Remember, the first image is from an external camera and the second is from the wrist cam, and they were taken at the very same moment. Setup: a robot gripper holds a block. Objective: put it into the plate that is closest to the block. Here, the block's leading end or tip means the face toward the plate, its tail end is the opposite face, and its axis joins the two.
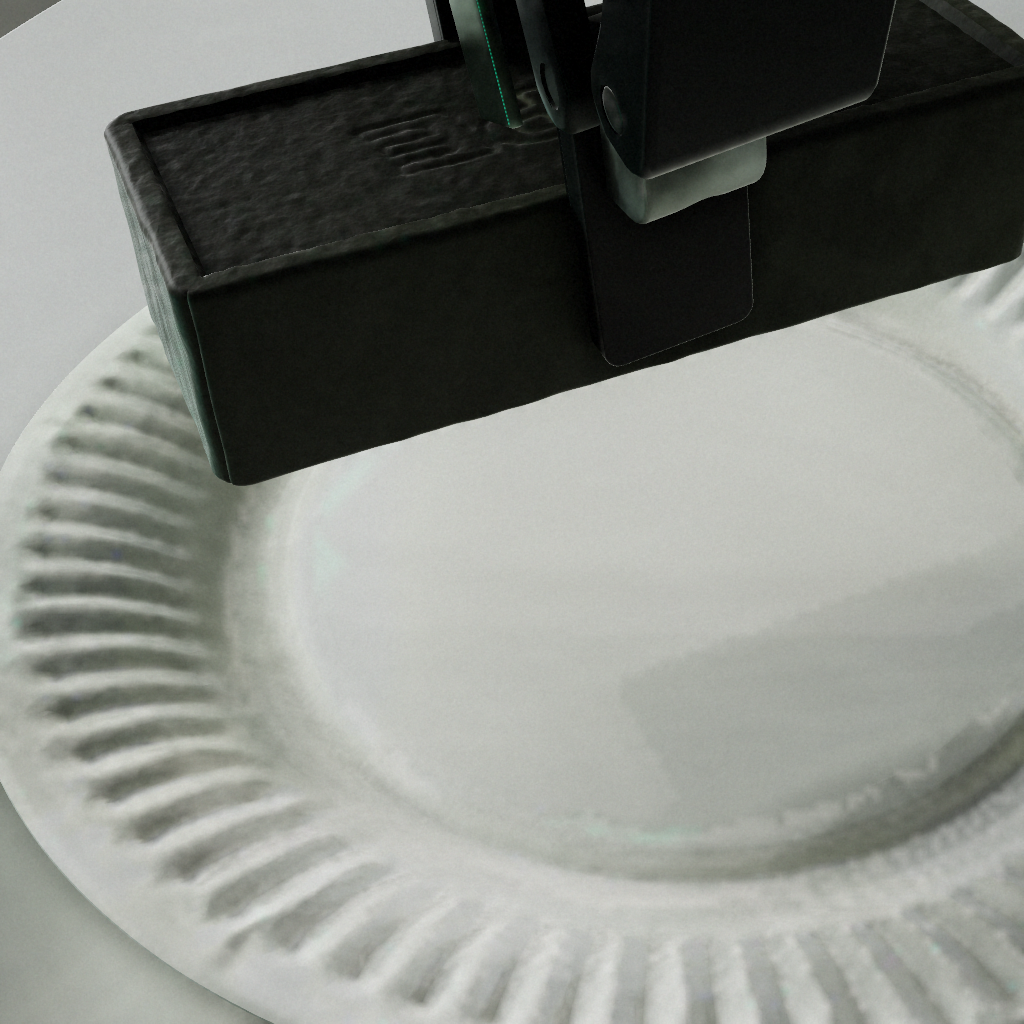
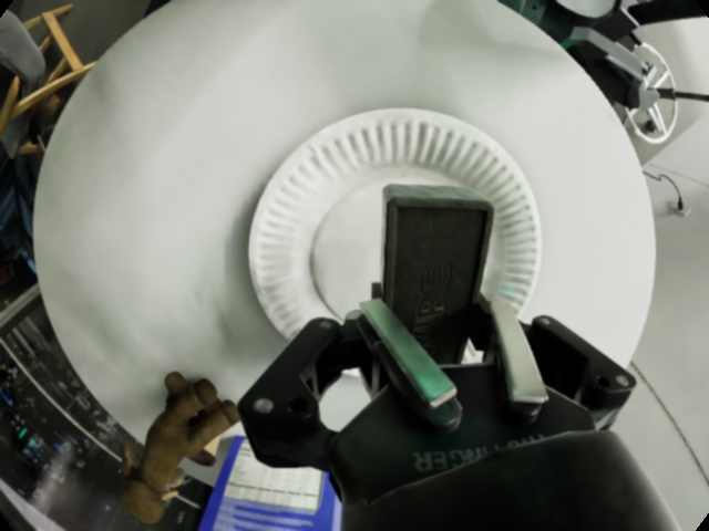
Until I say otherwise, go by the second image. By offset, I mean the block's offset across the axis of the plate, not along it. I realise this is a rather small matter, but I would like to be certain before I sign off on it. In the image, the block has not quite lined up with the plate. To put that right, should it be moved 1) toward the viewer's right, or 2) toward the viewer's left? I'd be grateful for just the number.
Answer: 2
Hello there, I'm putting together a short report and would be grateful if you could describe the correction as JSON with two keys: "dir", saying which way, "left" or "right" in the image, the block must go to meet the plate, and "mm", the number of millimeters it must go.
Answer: {"dir": "left", "mm": 4.5}
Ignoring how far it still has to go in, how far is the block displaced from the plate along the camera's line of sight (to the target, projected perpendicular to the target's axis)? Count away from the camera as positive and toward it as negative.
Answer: -9.9 mm
